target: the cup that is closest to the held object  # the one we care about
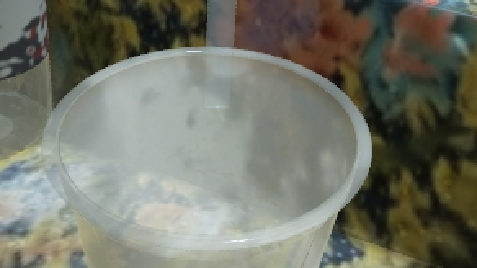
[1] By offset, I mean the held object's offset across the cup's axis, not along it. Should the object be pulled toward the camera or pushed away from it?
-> pulled
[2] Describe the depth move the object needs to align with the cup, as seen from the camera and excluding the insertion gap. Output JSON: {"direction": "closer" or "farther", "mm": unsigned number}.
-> {"direction": "closer", "mm": 3}
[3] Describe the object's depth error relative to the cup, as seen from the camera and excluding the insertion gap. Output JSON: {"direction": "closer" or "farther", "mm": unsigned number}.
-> {"direction": "farther", "mm": 3}
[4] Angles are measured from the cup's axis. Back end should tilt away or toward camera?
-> toward
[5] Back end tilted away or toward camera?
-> away
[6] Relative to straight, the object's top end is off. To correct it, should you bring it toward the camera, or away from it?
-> toward
